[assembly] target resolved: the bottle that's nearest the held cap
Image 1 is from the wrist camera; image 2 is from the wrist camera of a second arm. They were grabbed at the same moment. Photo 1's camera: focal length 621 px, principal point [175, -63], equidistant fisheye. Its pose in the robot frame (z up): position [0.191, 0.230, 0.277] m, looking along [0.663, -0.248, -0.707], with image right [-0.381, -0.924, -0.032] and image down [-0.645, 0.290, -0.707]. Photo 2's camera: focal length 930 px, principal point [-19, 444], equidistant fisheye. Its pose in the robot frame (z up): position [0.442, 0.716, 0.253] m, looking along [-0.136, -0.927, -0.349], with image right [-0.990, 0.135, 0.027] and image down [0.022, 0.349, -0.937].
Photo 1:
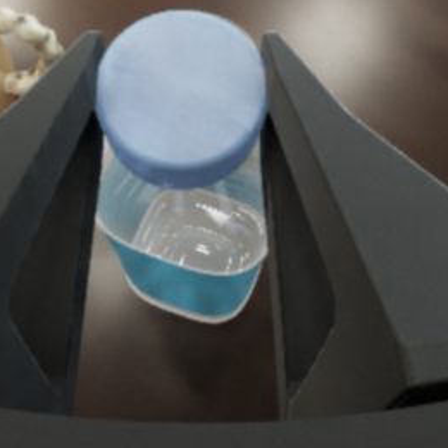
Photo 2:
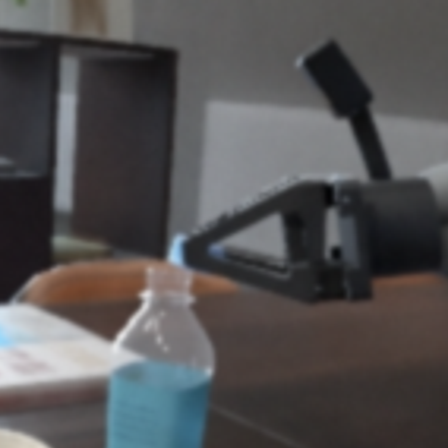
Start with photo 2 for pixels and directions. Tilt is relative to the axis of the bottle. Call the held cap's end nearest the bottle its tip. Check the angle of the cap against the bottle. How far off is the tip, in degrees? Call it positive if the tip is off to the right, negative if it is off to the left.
-11°
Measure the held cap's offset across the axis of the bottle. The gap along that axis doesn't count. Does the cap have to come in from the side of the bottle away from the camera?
No
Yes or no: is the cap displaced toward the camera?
Yes
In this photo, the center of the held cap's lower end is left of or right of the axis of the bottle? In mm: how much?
Right, 14 mm
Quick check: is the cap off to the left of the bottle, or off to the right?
It's off to the right.
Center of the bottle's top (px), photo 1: [196, 60]
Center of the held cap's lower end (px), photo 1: [182, 113]
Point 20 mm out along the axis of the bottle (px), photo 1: [195, 0]
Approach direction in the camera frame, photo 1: [0.03, 0.71, 0.71]
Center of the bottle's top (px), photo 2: [169, 269]
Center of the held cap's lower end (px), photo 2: [194, 268]
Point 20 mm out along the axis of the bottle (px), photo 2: [172, 236]
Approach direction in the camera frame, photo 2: [-0.03, 0.94, 0.35]
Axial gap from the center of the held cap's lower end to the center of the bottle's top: 3 mm
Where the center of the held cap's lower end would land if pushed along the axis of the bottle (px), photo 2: [193, 272]
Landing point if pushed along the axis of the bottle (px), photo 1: [182, 120]
